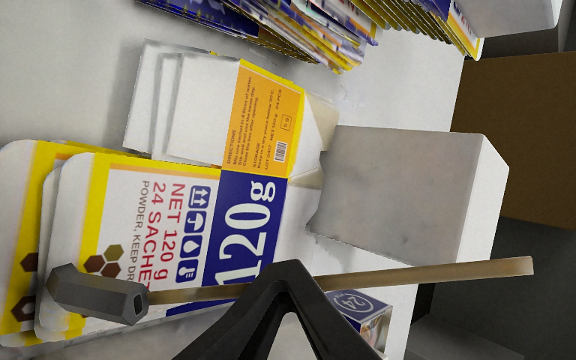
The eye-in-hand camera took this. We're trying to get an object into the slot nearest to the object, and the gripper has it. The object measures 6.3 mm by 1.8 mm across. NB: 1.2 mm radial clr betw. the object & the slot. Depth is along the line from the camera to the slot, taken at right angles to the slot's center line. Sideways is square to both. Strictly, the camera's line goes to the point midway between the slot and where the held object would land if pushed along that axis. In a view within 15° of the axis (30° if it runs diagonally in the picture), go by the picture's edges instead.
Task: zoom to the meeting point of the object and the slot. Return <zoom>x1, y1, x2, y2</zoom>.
<zoom>110, 260, 210, 360</zoom>
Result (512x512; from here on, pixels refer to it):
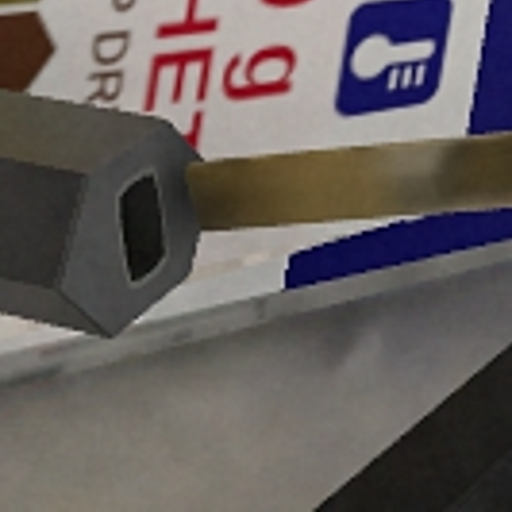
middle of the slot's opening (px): (142, 227)
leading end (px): (199, 196)
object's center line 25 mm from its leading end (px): (453, 174)
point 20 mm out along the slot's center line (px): (338, 267)
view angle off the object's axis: 51 degrees
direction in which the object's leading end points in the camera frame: [-0.96, 0.16, 0.24]
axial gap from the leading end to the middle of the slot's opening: 2.3 mm
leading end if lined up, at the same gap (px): (163, 231)
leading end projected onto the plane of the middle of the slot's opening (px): (178, 192)
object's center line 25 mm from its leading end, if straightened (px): (444, 244)

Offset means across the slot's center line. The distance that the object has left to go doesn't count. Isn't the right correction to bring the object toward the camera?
Yes

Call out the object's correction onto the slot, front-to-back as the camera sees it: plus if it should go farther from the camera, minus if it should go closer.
-2.9 mm

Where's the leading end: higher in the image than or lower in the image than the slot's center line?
higher

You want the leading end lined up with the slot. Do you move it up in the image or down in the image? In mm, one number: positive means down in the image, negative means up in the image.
+3.2
